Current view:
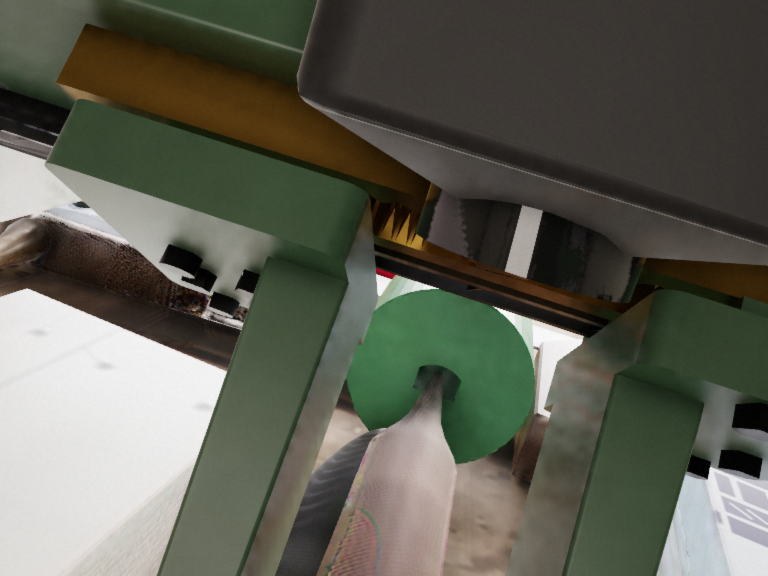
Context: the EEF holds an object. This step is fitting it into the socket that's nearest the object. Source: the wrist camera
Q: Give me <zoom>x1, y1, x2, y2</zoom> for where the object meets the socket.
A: <zoom>350, 310, 460, 420</zoom>
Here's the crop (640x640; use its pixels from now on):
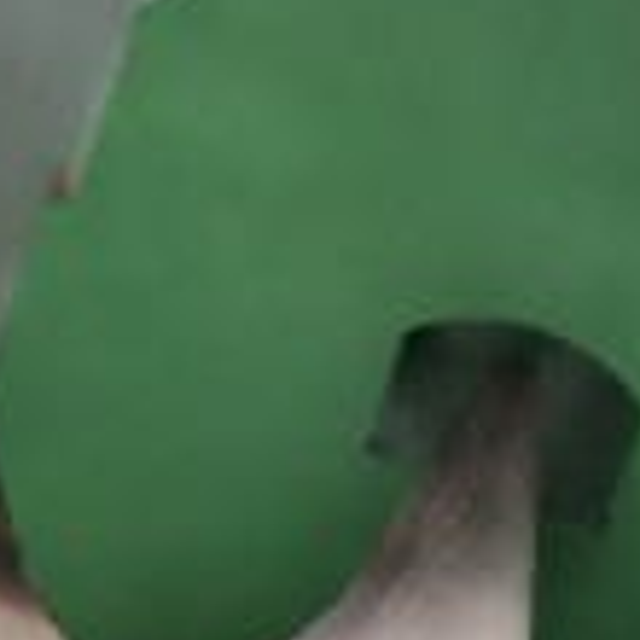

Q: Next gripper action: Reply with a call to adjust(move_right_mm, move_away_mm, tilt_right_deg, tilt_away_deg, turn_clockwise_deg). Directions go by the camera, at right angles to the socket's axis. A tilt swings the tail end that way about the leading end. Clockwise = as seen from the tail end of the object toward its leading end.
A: adjust(0.2, 1.6, 0, 0, 0)
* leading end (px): [513, 390]
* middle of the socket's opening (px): [512, 411]
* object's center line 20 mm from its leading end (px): [466, 546]
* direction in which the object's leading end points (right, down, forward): [0.19, -0.27, 0.95]
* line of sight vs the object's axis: 23°
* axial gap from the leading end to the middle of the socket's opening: 1.0 mm
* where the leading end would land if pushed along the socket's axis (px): [515, 383]
